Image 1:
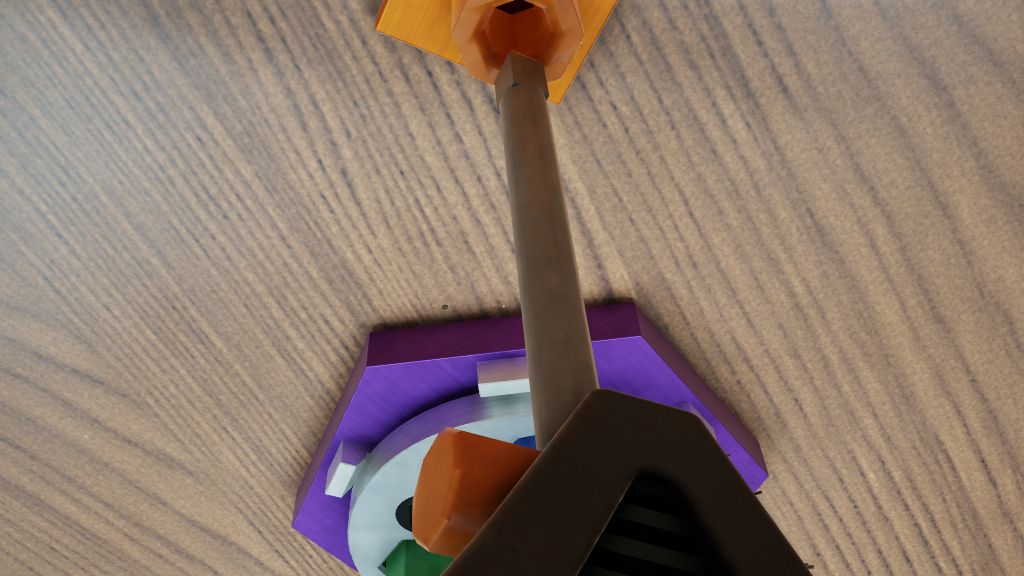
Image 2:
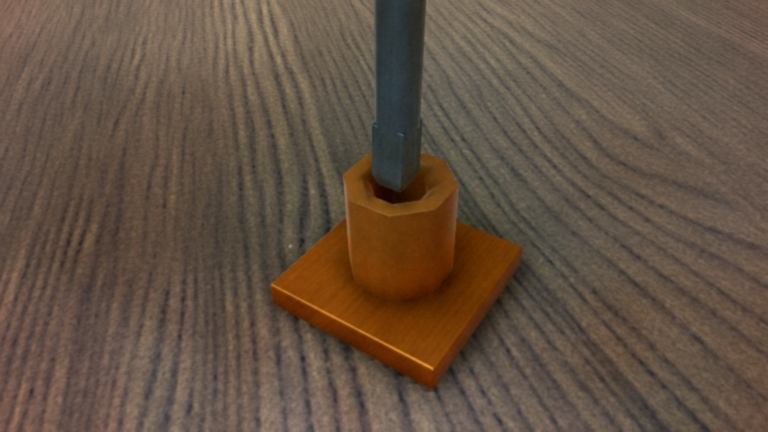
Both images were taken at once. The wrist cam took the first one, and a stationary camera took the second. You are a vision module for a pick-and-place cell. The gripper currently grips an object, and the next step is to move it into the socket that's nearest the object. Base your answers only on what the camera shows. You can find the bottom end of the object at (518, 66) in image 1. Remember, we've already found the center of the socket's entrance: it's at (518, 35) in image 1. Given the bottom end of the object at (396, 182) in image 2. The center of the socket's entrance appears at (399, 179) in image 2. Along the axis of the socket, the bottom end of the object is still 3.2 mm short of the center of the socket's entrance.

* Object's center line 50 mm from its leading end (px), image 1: (537, 202)
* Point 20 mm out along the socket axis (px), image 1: (523, 80)
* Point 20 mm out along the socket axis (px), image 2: (399, 104)
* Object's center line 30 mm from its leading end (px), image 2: (398, 59)
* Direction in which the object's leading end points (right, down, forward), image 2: [0.00, 0.77, 0.64]
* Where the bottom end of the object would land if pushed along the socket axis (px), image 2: (396, 193)
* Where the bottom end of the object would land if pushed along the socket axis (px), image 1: (517, 59)
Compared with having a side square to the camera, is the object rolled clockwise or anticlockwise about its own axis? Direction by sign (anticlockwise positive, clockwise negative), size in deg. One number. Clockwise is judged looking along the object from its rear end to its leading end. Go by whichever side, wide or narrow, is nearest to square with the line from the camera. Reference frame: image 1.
-32
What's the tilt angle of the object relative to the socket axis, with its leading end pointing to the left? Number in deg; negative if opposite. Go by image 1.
1
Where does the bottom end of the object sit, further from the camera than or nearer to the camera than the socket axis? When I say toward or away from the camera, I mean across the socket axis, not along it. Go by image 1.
Further
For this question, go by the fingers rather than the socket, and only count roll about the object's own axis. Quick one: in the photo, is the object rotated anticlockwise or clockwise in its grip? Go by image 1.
It's rotated clockwise in its grip.
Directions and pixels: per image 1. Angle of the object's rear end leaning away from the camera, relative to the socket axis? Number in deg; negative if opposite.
0
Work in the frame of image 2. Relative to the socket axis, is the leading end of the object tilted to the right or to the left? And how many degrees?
Left, 1 degree
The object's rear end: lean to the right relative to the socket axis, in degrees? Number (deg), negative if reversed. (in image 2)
1
